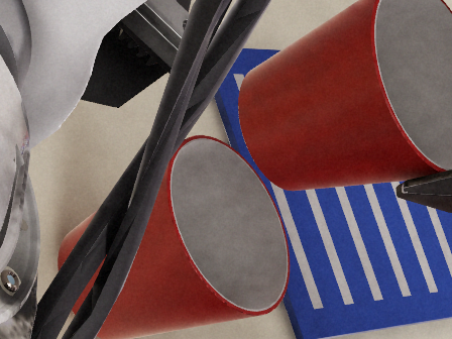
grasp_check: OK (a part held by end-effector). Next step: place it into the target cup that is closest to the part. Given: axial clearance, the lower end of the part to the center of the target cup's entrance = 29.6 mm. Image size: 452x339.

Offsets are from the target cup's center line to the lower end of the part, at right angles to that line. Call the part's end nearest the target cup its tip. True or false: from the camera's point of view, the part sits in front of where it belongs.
True
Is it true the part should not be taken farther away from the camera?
No
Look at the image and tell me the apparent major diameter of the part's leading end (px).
131 px
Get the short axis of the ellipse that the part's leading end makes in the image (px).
70 px
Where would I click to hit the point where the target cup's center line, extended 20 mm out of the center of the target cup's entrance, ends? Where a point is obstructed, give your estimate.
[286, 198]
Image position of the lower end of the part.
[277, 128]
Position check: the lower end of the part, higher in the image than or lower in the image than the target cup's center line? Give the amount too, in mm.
Higher, 18.3 mm
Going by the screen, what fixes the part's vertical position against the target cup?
Bring it lower
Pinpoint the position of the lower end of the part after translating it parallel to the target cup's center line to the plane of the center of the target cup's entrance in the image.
[194, 168]
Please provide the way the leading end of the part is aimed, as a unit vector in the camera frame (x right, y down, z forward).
[-0.78, 0.28, 0.56]
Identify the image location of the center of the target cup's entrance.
[230, 223]
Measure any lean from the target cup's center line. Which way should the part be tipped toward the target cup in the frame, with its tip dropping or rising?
dropping
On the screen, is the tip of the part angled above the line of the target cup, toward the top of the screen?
Yes
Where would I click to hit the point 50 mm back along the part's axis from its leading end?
[431, 75]
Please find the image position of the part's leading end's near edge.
[244, 142]
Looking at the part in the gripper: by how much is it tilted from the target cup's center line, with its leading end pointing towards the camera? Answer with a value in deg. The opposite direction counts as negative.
-3
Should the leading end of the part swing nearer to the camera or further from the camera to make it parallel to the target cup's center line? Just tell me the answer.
Nearer
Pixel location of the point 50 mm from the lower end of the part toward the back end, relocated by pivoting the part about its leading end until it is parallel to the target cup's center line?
[428, 56]
